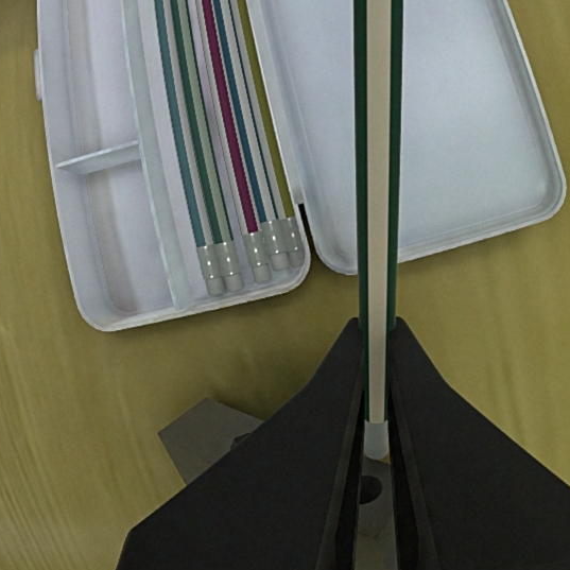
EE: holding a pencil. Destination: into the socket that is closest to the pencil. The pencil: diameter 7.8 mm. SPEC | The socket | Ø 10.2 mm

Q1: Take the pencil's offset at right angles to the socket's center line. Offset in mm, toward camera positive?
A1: -11.3 mm

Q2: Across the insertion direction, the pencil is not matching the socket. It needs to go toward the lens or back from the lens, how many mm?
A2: Toward the lens, 11.3 mm.

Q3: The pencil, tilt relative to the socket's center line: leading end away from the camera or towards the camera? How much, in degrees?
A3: 16.5° away

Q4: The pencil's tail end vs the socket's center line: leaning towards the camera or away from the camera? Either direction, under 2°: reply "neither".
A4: towards

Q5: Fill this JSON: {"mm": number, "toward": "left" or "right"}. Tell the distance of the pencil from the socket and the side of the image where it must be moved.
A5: {"mm": 6.6, "toward": "left"}

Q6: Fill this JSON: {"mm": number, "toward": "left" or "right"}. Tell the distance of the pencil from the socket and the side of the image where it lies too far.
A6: {"mm": 6.6, "toward": "right"}

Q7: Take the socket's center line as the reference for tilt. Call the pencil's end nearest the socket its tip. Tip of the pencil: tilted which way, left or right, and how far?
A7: 8.2° to the left

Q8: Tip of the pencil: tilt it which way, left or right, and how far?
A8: 8.2° to the right
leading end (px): (376, 450)
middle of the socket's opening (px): (362, 489)
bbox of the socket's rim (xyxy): [342, 475, 382, 504]
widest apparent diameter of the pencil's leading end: 25 px
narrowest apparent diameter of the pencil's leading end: 20 px
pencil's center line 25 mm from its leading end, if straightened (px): (355, 379)
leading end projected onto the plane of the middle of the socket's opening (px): (377, 454)
